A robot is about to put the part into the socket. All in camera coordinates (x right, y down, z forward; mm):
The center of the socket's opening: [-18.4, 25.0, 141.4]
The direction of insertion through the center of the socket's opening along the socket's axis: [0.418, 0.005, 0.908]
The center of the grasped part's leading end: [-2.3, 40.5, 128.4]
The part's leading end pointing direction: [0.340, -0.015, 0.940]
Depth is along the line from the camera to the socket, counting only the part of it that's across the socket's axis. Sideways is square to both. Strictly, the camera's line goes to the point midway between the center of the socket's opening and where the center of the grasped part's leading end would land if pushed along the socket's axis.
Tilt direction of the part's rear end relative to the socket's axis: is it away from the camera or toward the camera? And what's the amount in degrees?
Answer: 4° toward
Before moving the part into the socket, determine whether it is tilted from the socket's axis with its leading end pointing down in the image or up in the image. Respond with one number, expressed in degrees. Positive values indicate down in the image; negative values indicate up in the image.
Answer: -3
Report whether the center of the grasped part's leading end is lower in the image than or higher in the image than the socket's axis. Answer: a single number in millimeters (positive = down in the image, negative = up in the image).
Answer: 22.7
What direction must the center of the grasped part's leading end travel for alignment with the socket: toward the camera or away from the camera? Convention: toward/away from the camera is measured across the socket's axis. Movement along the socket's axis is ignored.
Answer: away
